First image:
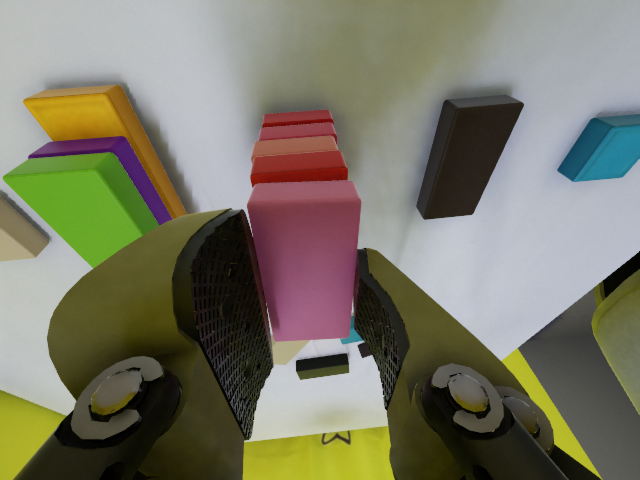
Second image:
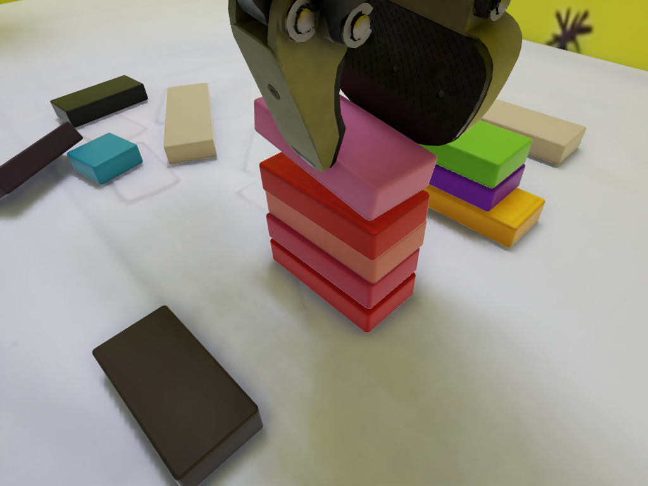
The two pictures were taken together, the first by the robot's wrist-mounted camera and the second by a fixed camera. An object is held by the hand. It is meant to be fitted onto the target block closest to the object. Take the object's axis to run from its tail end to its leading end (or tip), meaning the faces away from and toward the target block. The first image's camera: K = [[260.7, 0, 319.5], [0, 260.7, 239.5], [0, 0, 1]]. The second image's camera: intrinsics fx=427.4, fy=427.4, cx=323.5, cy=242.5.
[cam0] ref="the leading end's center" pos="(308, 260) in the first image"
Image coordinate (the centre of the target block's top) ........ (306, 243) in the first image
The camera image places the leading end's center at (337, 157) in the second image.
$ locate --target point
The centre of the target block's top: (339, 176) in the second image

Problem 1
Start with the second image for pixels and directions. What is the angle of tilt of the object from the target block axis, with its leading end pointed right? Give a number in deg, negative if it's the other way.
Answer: -8
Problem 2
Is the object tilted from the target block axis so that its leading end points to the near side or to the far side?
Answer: Far side
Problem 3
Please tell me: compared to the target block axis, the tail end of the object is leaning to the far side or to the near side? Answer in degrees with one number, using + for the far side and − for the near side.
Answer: -4
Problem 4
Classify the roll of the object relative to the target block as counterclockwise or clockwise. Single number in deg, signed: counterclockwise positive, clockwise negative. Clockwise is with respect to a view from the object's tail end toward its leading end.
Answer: -2
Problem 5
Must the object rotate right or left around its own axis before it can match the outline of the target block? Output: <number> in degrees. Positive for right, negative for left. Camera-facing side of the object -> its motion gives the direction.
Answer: 2
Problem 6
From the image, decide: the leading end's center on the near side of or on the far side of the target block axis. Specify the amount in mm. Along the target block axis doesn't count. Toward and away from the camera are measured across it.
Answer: Far side, 0.3 mm
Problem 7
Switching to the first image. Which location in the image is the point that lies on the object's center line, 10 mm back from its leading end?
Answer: (308, 280)
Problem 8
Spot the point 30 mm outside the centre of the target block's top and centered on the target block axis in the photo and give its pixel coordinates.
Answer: (312, 316)
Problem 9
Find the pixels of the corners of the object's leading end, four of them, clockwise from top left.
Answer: (253, 182), (354, 178), (345, 312), (276, 315)
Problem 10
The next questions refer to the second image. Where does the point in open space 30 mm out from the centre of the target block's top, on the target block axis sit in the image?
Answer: (337, 96)
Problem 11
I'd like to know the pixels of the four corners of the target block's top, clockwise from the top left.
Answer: (256, 162), (313, 133), (433, 192), (373, 235)
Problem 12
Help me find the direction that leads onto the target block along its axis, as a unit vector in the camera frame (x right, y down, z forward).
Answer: [0.04, 0.73, 0.68]
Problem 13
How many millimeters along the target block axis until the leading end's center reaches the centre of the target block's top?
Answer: 7.7 mm
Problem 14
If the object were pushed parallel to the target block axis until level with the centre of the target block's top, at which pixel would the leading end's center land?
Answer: (337, 176)
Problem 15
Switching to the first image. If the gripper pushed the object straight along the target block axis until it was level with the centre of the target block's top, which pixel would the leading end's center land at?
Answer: (306, 244)
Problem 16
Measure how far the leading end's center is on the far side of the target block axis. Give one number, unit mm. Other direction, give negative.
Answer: 0.6
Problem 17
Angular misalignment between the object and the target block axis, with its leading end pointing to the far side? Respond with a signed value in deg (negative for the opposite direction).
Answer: 8
